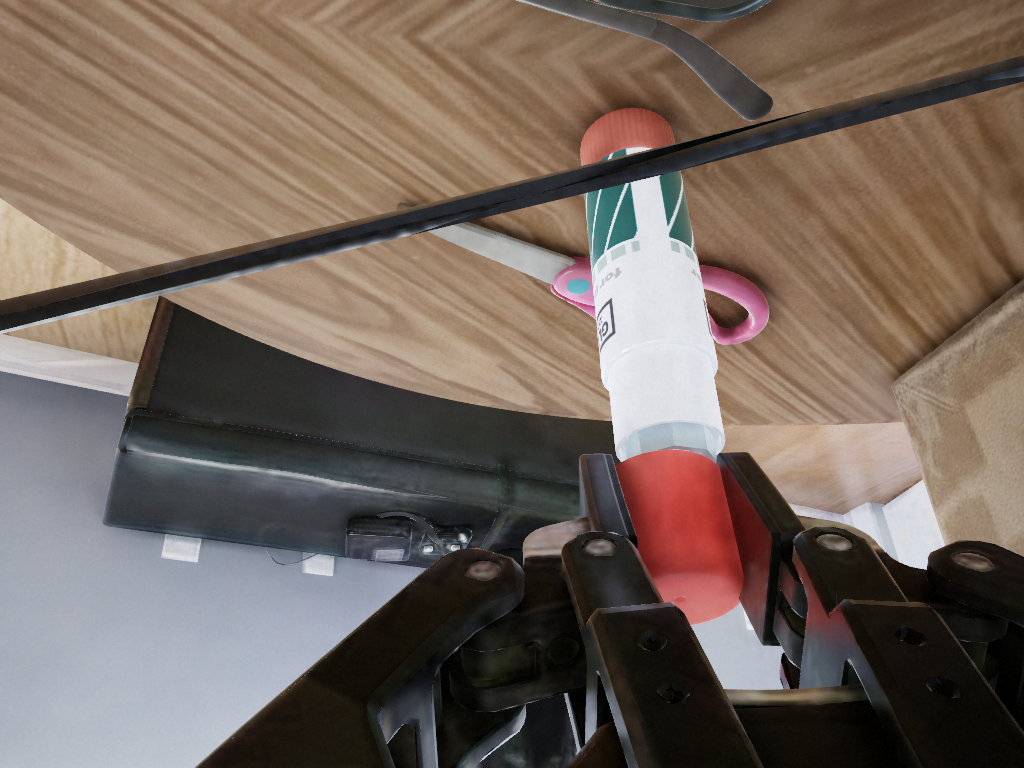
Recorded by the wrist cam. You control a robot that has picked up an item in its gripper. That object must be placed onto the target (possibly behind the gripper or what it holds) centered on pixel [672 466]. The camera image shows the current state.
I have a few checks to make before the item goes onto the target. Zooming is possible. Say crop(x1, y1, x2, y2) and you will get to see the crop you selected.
crop(550, 360, 780, 590)
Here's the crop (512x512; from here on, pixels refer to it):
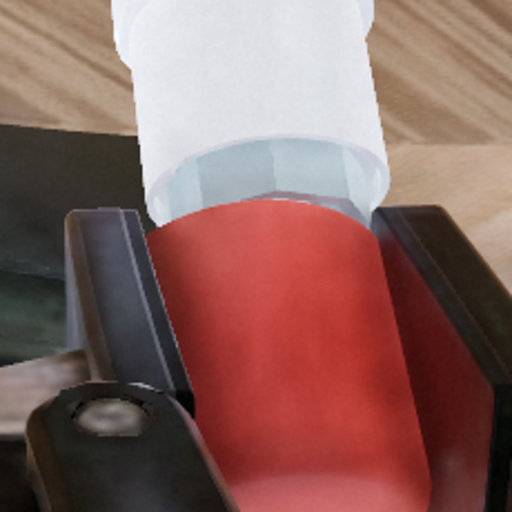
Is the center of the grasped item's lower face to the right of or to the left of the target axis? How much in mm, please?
3 mm left
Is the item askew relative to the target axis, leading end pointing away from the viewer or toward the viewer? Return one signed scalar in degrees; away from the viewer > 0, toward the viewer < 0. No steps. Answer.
9
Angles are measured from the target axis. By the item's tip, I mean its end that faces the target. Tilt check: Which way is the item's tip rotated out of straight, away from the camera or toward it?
The tip is rotated 9° away from the camera.
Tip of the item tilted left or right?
Left
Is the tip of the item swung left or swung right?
It's swung left.
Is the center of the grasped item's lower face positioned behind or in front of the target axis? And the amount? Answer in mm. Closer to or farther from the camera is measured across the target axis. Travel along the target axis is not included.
3 mm behind
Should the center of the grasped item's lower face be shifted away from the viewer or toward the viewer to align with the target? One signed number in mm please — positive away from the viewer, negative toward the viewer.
-3
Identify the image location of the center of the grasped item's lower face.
(247, 281)
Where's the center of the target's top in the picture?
(272, 237)
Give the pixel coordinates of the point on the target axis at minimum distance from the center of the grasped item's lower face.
(276, 265)
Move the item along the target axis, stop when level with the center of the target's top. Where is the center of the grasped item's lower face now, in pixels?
(243, 253)
